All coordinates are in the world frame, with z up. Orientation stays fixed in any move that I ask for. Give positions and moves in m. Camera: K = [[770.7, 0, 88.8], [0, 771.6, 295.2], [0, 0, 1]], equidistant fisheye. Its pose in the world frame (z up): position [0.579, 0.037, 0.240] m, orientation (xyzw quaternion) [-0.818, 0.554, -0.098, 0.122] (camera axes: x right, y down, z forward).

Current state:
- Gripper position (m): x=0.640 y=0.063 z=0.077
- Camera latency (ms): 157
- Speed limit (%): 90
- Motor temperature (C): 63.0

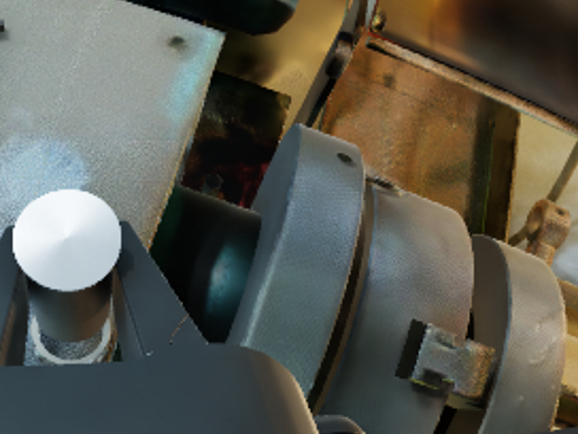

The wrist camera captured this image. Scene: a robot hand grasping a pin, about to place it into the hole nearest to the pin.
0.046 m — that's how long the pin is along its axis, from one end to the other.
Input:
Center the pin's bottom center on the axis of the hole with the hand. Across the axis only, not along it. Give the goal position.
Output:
x=0.645 y=0.065 z=0.077
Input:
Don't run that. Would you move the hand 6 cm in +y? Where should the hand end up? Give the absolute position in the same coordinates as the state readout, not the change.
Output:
x=0.640 y=0.123 z=0.077
